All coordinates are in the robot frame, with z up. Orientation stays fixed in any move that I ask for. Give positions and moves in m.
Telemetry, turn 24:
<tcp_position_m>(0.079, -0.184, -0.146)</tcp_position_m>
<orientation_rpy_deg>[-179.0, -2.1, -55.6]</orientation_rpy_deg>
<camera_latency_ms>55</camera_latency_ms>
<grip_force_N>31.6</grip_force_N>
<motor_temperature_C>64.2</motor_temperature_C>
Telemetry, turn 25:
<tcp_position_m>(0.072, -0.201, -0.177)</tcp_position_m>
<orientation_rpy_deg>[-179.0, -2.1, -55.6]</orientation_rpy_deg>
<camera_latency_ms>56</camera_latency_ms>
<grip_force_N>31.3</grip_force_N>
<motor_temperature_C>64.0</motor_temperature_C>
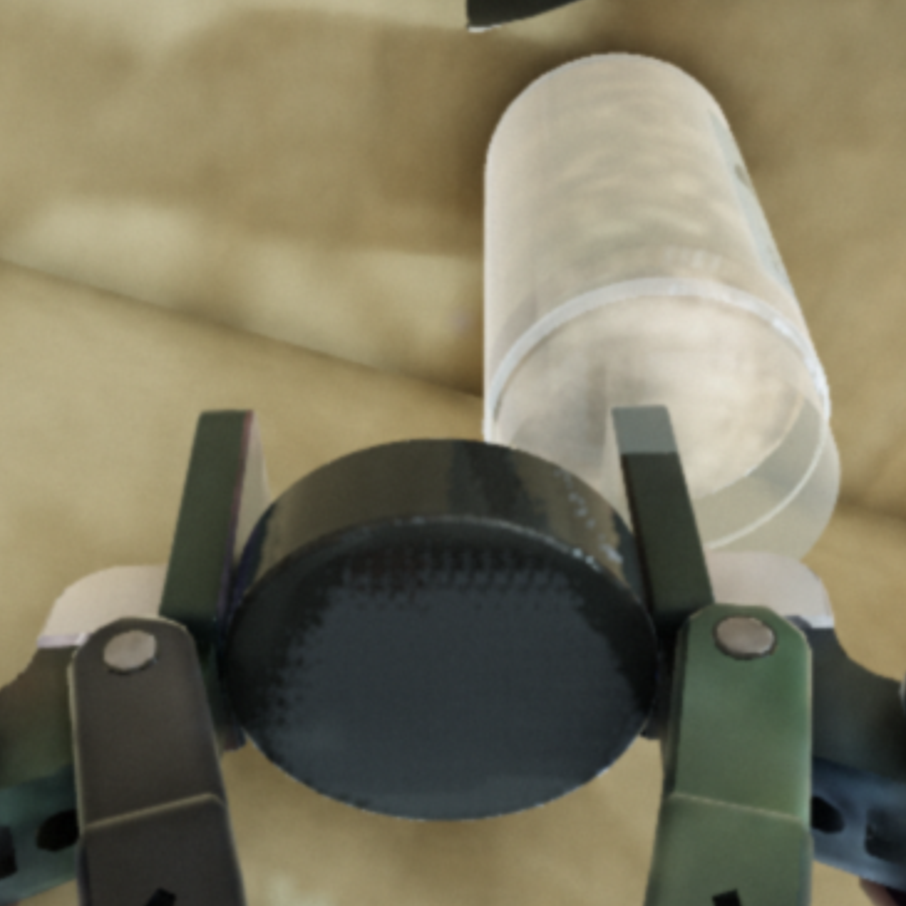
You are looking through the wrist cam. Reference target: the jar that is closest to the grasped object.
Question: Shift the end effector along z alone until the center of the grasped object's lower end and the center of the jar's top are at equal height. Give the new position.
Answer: (0.072, -0.201, -0.191)
